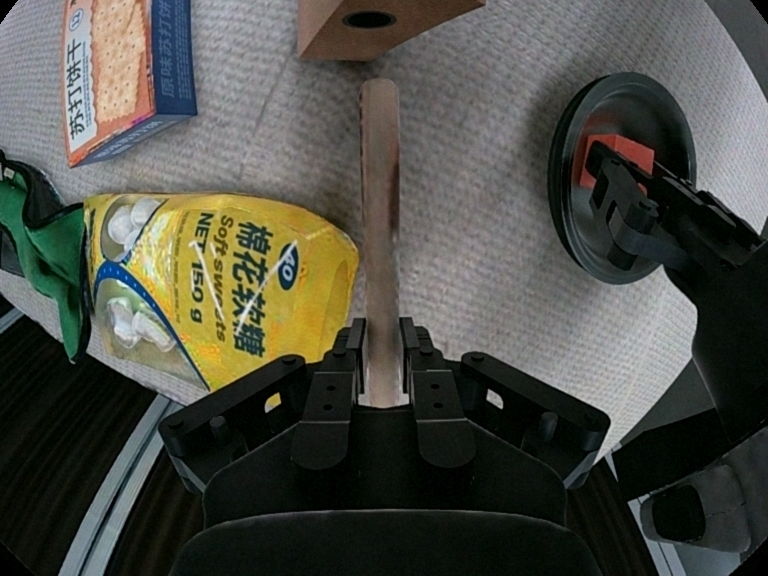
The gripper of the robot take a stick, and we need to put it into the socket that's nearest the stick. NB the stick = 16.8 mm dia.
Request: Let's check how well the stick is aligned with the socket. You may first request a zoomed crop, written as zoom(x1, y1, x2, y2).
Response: zoom(230, 0, 510, 280)
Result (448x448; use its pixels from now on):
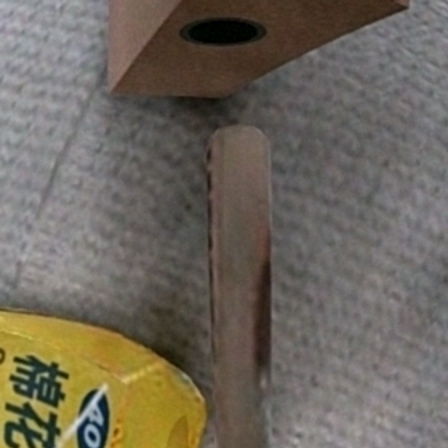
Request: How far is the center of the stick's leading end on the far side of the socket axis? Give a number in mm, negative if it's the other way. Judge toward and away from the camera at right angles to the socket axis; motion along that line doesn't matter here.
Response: 8
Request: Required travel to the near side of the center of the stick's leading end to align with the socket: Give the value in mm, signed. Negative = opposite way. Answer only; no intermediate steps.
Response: 8
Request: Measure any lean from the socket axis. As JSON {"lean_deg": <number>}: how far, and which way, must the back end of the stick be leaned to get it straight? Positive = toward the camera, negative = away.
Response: {"lean_deg": -5}
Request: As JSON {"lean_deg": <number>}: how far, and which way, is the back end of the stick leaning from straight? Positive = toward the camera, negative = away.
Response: {"lean_deg": 5}
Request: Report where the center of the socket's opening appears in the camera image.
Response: (223, 32)
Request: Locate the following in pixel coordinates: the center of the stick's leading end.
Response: (237, 131)
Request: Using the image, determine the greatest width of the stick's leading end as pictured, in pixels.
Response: 52 px
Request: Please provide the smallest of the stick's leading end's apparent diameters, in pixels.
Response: 13 px
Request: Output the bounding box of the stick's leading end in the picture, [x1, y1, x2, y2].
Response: [211, 124, 264, 137]
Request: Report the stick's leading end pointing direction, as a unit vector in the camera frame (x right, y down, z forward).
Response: [-0.01, -0.93, -0.36]
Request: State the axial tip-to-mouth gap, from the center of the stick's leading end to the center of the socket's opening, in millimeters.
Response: 26 mm
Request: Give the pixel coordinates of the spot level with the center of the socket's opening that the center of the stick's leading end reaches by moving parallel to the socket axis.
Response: (237, 42)
